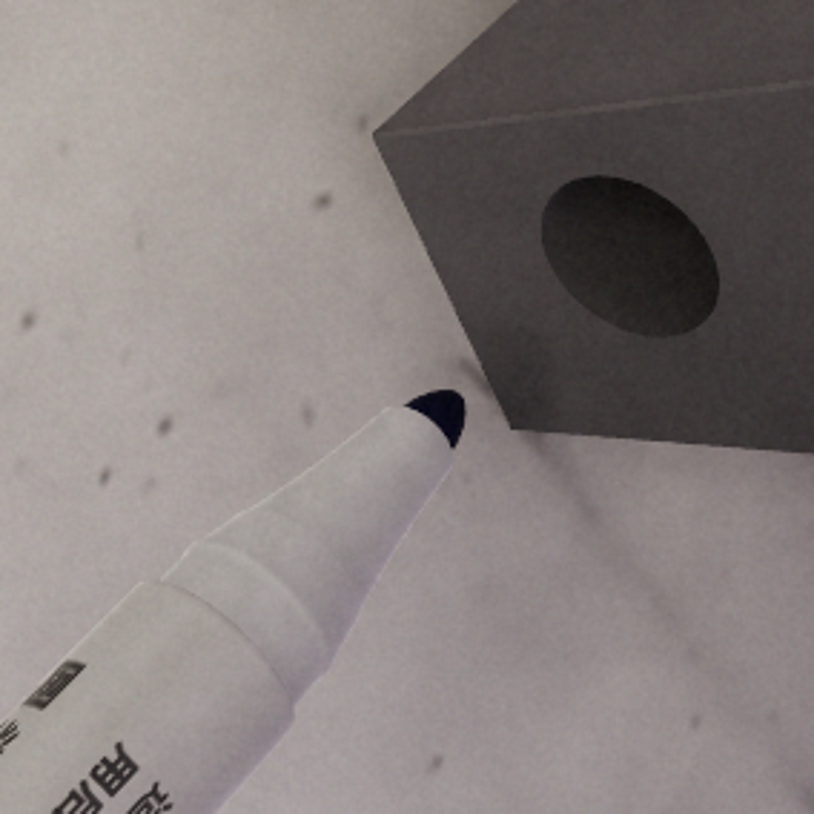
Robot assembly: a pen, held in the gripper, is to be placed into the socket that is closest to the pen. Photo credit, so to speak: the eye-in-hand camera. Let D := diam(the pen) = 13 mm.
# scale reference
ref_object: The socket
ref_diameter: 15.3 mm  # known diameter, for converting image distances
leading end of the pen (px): (460, 394)
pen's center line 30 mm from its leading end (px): (182, 690)
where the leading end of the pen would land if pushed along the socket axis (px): (634, 205)
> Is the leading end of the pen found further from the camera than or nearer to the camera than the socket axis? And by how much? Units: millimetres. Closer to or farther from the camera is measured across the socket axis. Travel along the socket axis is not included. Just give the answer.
nearer, 5.0 mm
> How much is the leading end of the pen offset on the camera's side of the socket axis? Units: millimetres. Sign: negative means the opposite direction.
5.0
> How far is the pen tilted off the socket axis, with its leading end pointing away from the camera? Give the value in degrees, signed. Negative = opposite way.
0
